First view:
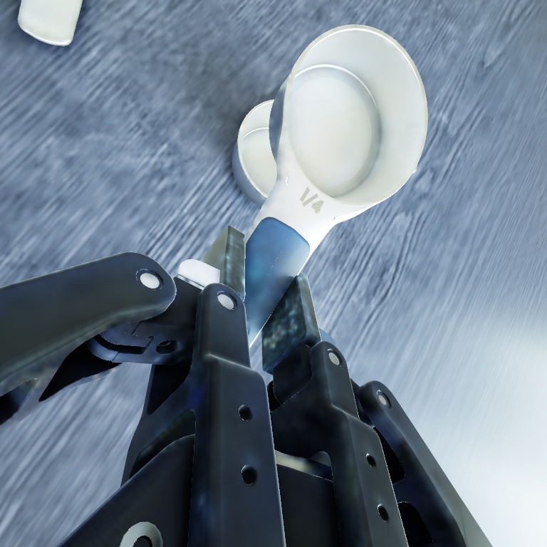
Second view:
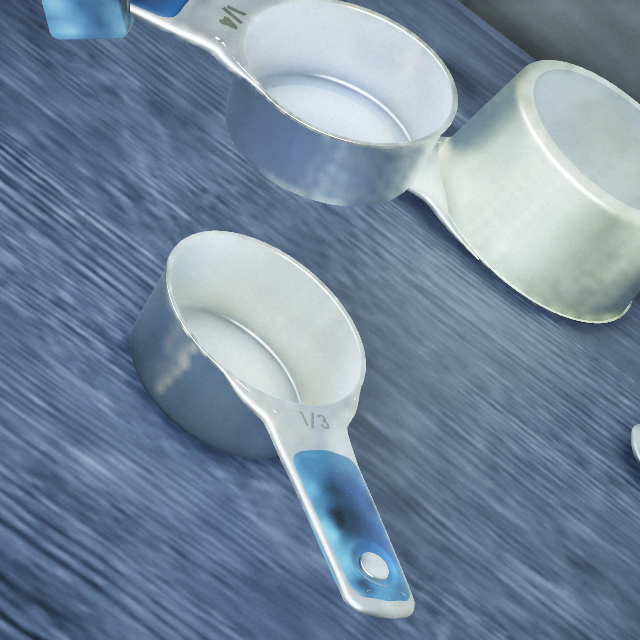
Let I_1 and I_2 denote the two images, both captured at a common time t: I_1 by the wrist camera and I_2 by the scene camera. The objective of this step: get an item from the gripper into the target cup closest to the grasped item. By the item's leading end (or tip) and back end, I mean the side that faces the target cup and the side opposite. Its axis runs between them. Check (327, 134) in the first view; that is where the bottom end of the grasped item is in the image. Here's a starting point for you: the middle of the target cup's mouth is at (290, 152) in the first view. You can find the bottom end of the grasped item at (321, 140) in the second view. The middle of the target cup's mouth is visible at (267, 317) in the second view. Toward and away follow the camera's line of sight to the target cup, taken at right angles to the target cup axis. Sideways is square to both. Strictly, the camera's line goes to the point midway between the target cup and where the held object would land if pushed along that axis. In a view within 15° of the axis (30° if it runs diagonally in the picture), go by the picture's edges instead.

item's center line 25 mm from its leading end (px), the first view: (361, 121)
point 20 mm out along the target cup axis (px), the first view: (305, 138)
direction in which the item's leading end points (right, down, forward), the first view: [-0.34, -0.21, 0.92]
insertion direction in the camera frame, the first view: [-0.38, 0.04, 0.92]
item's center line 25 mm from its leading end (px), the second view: (349, 69)
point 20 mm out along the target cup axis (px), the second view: (305, 271)
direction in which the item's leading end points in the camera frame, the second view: [-0.30, 0.70, 0.64]
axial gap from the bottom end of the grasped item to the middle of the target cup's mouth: 57.5 mm
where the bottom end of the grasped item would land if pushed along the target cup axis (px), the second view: (212, 280)
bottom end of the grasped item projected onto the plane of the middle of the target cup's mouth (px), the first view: (275, 177)
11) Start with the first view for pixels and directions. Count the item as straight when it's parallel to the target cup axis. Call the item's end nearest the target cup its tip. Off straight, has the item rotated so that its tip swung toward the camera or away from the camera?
Away from the camera
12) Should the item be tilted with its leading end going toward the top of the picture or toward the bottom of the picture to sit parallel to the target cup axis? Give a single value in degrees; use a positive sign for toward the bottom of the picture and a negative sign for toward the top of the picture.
9.1
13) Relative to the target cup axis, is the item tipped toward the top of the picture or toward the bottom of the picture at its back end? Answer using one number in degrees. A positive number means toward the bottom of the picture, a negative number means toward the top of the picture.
9.1
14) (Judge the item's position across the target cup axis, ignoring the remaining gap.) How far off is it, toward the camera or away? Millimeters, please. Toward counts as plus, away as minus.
+18.1 mm
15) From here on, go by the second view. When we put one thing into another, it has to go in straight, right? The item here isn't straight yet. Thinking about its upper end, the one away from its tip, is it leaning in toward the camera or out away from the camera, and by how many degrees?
In toward the camera, 7.3 degrees.
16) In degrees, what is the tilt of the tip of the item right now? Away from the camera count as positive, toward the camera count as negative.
+7.3°
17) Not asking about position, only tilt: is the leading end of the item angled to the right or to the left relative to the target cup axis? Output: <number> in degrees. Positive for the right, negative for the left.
12.7
